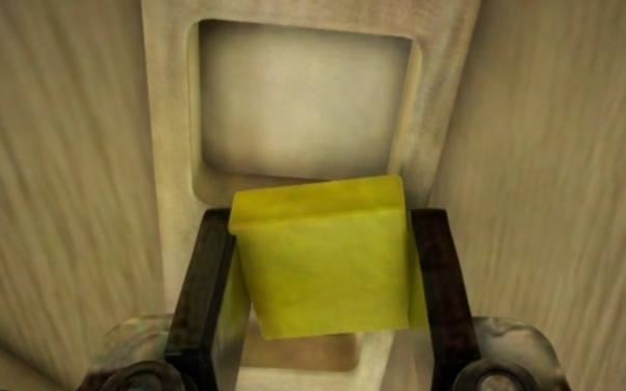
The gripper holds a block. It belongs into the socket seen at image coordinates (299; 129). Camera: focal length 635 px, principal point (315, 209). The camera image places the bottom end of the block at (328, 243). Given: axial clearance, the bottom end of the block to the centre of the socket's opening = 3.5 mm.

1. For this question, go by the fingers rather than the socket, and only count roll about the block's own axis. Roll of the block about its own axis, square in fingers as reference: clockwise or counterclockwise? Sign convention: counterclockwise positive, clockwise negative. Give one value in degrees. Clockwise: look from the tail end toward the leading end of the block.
7

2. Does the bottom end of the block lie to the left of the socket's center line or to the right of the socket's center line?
Right

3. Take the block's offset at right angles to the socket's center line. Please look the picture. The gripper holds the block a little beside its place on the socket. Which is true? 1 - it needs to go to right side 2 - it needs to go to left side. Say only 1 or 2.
2

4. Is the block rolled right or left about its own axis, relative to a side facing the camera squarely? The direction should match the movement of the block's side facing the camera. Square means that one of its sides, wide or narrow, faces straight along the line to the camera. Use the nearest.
Left

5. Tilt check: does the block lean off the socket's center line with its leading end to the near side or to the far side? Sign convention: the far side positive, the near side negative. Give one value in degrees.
0

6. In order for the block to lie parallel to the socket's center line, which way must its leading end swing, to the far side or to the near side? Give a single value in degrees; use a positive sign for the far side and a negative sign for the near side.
0

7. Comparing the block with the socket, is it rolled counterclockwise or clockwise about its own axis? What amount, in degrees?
15° counterclockwise

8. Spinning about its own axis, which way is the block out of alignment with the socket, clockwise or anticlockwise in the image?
It's out anticlockwise.

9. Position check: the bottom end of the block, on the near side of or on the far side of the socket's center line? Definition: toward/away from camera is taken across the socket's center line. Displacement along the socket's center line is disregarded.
Far side

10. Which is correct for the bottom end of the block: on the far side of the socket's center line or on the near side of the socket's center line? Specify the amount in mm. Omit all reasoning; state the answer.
24.3 mm to the far side

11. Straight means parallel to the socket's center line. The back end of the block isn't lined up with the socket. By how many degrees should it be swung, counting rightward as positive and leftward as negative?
+2°

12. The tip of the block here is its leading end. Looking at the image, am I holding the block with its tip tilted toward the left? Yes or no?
No
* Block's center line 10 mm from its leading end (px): (327, 278)
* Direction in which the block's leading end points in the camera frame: [0.03, -0.63, 0.78]
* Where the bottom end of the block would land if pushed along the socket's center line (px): (327, 231)
